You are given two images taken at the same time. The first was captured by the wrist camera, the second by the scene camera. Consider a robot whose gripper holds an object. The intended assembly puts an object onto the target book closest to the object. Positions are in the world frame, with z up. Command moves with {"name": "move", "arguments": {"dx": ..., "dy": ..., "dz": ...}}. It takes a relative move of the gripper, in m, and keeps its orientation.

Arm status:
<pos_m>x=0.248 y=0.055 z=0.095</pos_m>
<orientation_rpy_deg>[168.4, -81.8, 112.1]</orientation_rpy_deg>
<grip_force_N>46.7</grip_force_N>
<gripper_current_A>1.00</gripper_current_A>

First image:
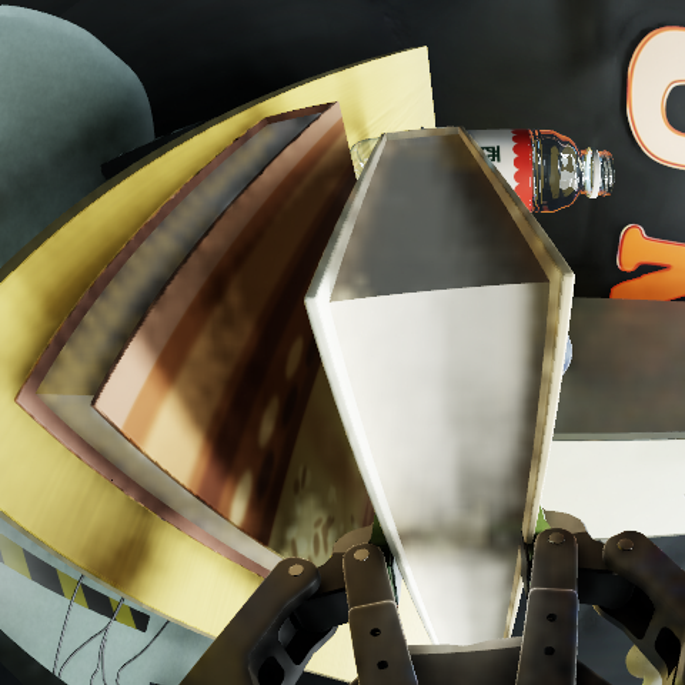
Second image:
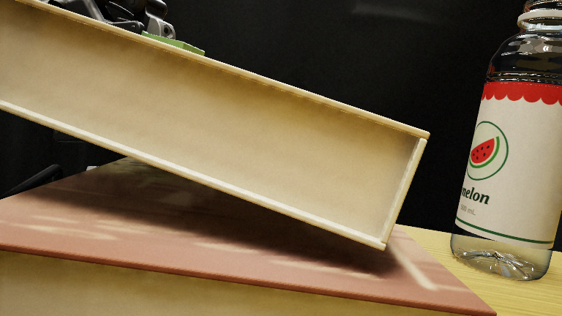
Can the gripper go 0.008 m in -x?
{"name": "move", "arguments": {"dx": -0.008, "dy": 0.000, "dz": 0.000}}

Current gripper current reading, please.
1.00 A
